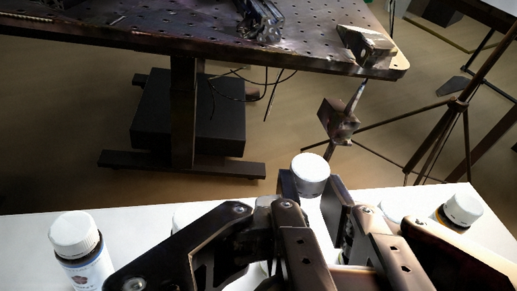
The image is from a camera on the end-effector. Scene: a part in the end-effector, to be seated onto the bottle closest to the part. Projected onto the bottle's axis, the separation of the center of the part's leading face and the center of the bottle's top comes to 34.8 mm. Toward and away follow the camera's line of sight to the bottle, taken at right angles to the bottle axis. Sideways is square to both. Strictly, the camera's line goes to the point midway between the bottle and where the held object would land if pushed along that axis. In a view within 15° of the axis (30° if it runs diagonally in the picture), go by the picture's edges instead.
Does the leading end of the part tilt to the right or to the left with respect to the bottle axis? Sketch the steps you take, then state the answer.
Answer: Leading end at (305, 183)
10 mm back along its center line: (309, 171)
If it were straight, that would be at (310, 171)
The difference has a component of 1.4 px to the left
At about 1.92 px/mm, that's 1.4 / 1.92 = 0.7 mm
Its top leans asin(0.7 / 10) = 4° that way, so its leading end points to the right
=> right
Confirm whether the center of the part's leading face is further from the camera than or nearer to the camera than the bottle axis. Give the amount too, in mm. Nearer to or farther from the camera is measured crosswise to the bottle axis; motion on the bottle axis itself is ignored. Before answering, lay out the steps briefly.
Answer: Leading end at (305, 183), bottle at (295, 216)
Gap along the axis ≈ 34.8 mm
Pushed straight on, it lands at (290, 217)
Its miss has a component of 2.8 px nearer to the camera
Scale that way ≈ 1.3 px/mm
Offset = 2.8 / 1.3 = 2.2 mm
=> 2.2 mm nearer
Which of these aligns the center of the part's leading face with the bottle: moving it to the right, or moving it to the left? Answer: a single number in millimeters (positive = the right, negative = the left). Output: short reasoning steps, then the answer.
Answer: Leading end at (305, 183), bottle at (295, 216)
Gap along the axis ≈ 34.8 mm
Pushed straight on, it lands at (290, 217)
Its miss has a component of 4.8 px to the left
Scale that way ≈ 1.62 px/mm
Offset = 4.8 / 1.62 = 3.0 mm
=> 3.0
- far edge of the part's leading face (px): (311, 170)
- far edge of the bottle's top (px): (300, 207)
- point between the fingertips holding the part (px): (305, 188)
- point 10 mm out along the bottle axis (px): (300, 207)
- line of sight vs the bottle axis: 36°
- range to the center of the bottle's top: 20.5 cm
